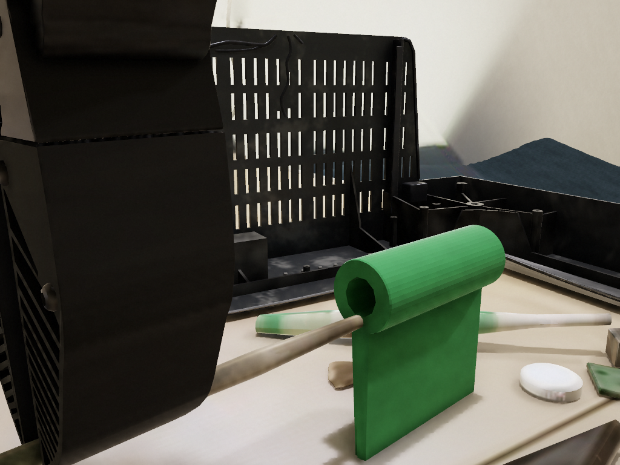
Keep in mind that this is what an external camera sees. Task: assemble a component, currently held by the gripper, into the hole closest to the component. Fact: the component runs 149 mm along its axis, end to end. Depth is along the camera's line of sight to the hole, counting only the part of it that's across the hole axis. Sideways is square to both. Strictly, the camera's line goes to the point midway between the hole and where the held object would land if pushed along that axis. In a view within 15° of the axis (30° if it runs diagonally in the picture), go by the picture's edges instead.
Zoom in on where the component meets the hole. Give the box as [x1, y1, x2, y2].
[240, 240, 400, 400]
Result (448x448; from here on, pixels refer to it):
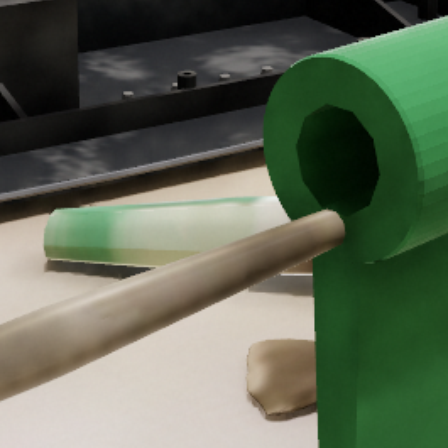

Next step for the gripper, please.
Move the component 6 mm up in the image and 4 mm closer to the camera. Then push it straight in.
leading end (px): (330, 228)
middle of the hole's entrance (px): (336, 160)
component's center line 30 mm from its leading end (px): (104, 320)
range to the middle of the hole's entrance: 15.9 cm
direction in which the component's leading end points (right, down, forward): [0.74, -0.17, 0.65]
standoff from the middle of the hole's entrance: 1 mm
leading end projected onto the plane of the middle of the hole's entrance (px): (334, 226)
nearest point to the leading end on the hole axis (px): (333, 161)
